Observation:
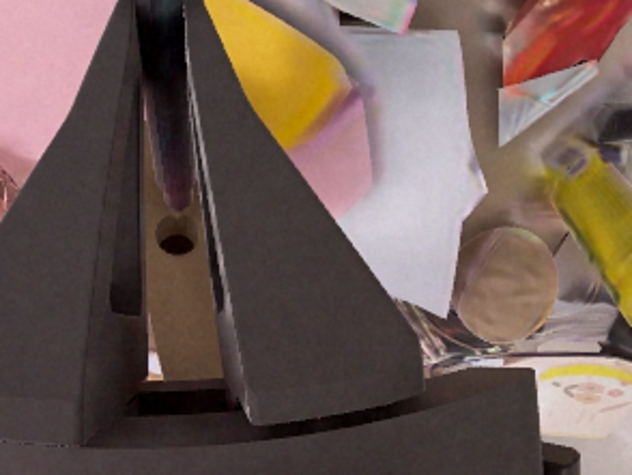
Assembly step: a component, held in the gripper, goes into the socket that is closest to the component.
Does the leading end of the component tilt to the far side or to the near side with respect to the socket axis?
near side
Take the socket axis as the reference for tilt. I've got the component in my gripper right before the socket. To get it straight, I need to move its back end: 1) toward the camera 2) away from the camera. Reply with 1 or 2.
1
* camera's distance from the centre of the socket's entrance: 15.7 cm
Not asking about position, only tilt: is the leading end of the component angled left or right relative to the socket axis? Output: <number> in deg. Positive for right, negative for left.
+4
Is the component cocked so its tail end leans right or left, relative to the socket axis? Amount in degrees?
left, 4 degrees
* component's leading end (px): (179, 209)
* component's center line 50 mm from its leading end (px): (168, 100)
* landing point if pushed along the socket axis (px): (179, 210)
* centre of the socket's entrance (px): (177, 234)
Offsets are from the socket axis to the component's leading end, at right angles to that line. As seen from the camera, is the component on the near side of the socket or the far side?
far
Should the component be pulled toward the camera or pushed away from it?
pulled
